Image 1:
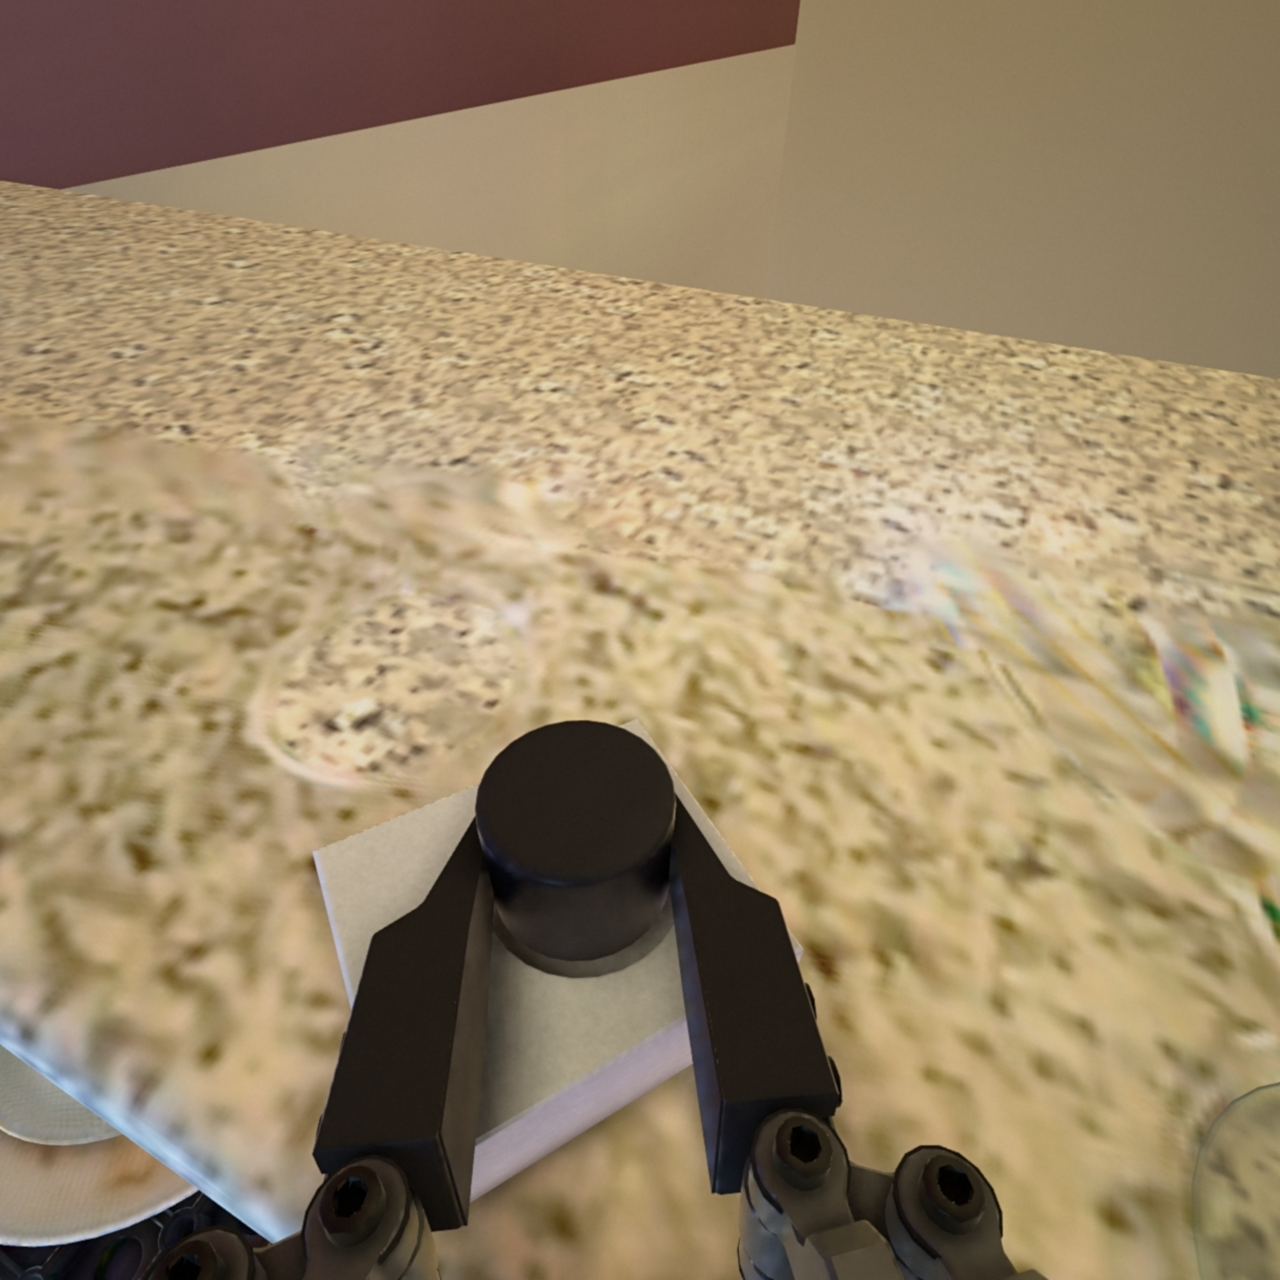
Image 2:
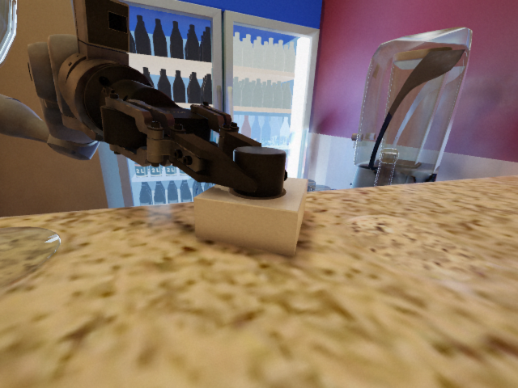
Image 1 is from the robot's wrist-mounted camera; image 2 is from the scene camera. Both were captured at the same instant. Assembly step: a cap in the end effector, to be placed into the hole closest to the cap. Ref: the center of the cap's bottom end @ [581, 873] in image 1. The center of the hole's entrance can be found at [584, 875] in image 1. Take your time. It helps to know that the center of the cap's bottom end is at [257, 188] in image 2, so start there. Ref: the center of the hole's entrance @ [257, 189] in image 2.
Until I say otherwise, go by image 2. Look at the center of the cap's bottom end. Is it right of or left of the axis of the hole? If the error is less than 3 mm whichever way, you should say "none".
none
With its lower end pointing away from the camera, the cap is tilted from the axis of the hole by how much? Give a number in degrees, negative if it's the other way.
1
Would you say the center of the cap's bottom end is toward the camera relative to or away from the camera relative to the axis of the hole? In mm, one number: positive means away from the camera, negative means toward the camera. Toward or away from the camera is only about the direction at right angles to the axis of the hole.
0
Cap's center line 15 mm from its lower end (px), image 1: [578, 824]
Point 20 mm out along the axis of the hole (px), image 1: [579, 809]
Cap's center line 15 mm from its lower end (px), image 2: [259, 165]
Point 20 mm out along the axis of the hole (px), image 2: [258, 157]
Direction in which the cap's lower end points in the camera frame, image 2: [-0.05, 0.94, 0.33]
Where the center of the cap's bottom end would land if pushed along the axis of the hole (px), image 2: [257, 189]
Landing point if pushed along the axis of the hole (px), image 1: [582, 875]
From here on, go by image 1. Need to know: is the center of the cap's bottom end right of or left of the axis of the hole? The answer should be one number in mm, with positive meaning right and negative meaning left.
-1
